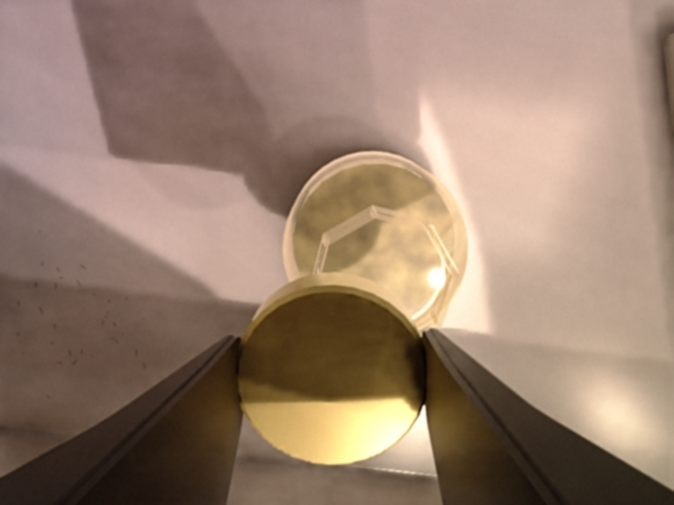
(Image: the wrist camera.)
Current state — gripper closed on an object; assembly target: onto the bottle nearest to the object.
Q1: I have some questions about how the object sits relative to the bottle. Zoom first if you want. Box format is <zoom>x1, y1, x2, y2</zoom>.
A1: <zoom>170, 110, 560, 500</zoom>
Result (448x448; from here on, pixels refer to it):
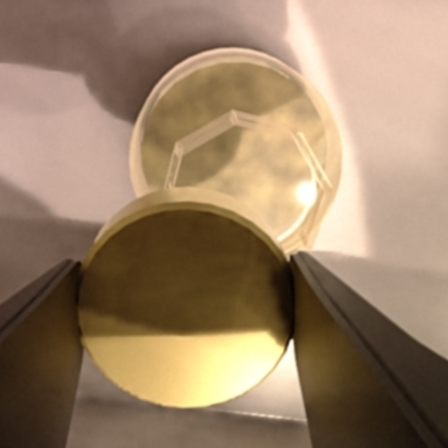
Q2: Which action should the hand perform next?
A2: Swing the object's back end 4° away from the viewer, pivoting on its leading end. Move the object 12 mm to the right and 14 mm toward the viewer. Then guide it straight on.
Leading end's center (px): (186, 285)
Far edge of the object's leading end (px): (195, 376)
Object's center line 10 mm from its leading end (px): (185, 312)
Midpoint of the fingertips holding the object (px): (180, 271)
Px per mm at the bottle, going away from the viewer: 5.2
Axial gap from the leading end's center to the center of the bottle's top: 4 mm
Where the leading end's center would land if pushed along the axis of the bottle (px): (187, 274)
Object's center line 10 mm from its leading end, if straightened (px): (185, 316)
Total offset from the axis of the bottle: 18 mm
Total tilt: 4°
